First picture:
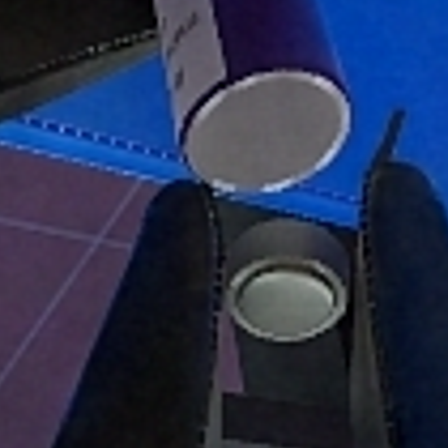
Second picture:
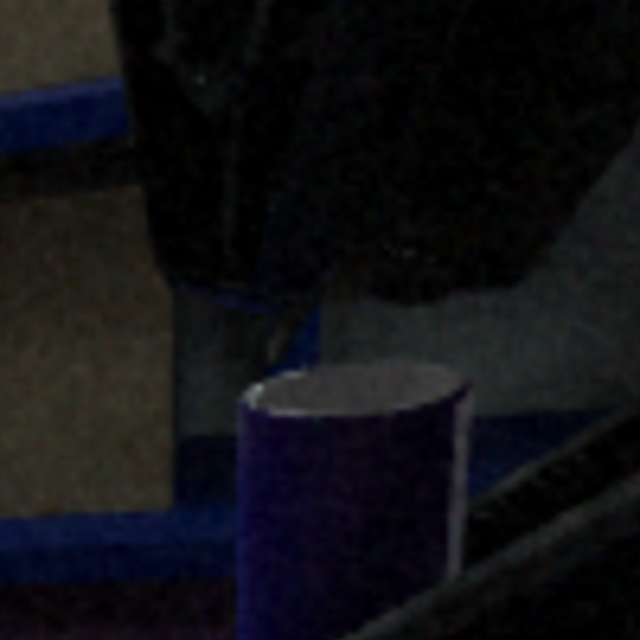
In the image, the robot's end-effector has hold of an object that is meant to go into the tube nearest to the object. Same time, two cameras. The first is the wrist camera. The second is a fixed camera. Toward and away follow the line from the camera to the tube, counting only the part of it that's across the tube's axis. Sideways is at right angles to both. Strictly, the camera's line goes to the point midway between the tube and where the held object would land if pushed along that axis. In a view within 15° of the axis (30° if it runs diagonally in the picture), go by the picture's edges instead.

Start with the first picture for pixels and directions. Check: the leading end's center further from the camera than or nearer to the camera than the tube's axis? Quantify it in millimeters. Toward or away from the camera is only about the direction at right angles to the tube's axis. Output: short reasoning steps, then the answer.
The first picture: leading end at (287, 261), tube at (268, 132)
The second picture: leading end at (291, 291), tube at (351, 390)
Let g be the gap along the axis, d the offset away from the first picture's camera, and s the offset to the right in the first picture
s ≈ -0.6 mm
In the first picture it looks 8.5 mm out along the axis: 0.77 g + 0.63 d = 8.5
In the second picture it looks -3.6 mm across the axis (right is positive): -0.66 d - 0.75 s = -3.6
Solving: g = 6.0 mm, d = 6.1 mm
Final answer: 6.1 mm further

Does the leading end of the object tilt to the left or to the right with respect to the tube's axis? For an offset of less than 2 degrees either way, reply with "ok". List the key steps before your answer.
Leading end at (287, 261)
10 mm back along its center line: (284, 395)
If it were straight, that would be at (316, 399)
The difference has a component of 30.2 px to the left
At about 15.71 px/mm, that's 30.2 / 15.71 = 1.9 mm
Its tail end leans asin(1.9 / 10) = 11° that way, so its leading end points to the right
Final answer: Right
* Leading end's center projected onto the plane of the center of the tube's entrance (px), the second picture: (289, 374)
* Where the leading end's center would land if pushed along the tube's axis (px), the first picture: (272, 191)
